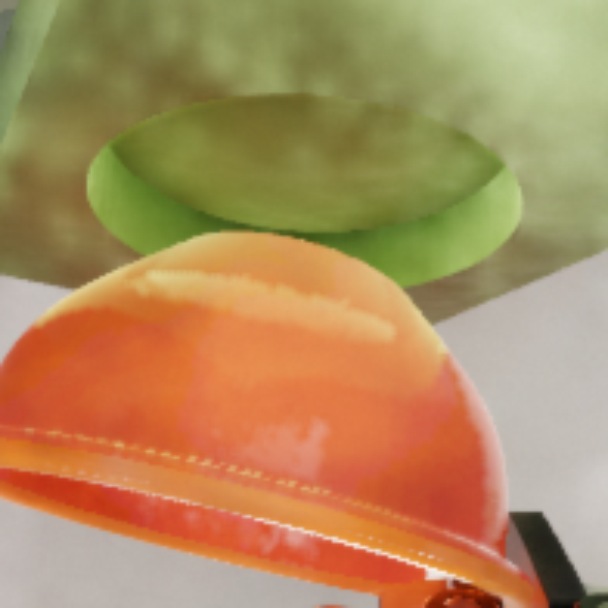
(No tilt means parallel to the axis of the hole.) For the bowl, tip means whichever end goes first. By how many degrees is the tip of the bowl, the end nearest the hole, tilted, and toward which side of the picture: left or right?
10.8° to the right
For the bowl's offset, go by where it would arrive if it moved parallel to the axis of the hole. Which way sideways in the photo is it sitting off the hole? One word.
left
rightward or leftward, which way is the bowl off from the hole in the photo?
leftward
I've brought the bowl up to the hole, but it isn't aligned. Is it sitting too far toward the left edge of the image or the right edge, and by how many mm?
The left edge, 1.5 mm
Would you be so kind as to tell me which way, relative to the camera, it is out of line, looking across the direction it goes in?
Away from the camera
